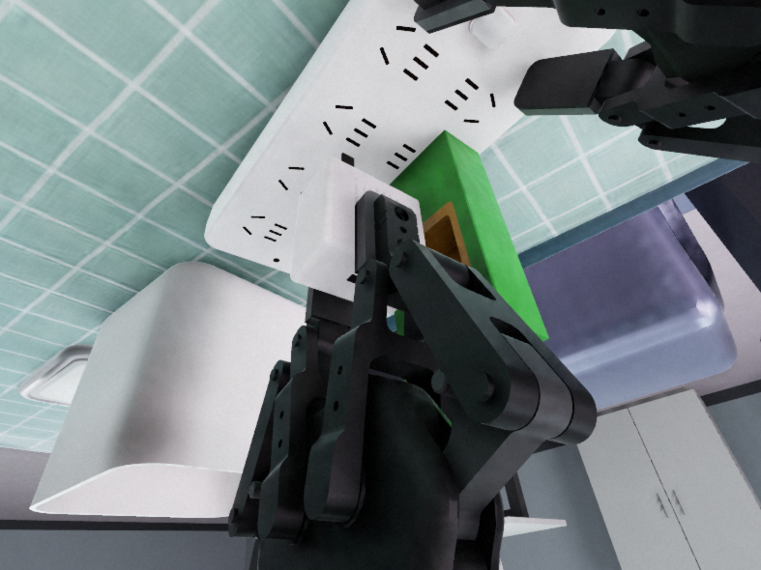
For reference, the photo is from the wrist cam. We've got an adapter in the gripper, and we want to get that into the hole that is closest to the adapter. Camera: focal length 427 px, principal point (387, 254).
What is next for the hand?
Tilt the adapter's tail end 5 degrees nearer to the camera, pivoting on its leading end. Move the adapter 3.3 mm toward the bottom of the picture and 17.8 mm nearer to the camera. Then slide it straight in.

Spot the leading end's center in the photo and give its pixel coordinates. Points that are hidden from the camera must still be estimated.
(406, 256)

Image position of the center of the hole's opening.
(434, 276)

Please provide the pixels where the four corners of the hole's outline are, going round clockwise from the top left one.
(403, 250), (448, 213), (475, 310), (420, 345)

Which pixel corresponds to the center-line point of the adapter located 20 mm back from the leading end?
(368, 239)

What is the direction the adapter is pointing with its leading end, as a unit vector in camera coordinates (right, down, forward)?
[0.81, 0.34, 0.47]

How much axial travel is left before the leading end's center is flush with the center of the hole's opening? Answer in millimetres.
4.4 mm

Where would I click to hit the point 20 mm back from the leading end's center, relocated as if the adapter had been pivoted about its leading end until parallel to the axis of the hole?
(370, 240)
